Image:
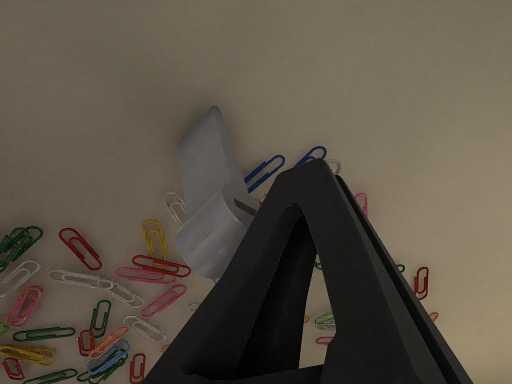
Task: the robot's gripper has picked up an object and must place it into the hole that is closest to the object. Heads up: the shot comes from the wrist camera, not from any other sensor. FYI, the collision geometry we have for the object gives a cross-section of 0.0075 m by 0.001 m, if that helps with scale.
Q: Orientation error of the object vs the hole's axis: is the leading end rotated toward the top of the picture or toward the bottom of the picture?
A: Up

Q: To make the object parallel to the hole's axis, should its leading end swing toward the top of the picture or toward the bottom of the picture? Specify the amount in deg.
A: Down, 12°

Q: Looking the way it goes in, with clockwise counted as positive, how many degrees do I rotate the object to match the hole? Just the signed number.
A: -8

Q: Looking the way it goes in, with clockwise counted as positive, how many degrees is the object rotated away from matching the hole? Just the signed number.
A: +8

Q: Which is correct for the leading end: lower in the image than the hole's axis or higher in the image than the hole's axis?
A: Lower

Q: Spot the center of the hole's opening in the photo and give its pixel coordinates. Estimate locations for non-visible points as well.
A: [246, 208]

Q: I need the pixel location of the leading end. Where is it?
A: [257, 209]

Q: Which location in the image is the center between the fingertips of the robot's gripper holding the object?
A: [310, 174]

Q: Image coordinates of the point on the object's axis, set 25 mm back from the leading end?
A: [331, 165]

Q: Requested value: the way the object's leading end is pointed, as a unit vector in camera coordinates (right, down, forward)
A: [-0.80, 0.48, 0.36]

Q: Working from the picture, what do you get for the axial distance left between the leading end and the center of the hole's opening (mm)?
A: 2 mm

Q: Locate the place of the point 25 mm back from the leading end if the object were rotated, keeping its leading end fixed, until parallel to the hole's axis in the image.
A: [319, 150]

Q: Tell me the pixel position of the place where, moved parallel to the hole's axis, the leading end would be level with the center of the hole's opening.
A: [253, 212]

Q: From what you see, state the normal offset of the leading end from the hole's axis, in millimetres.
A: 3 mm
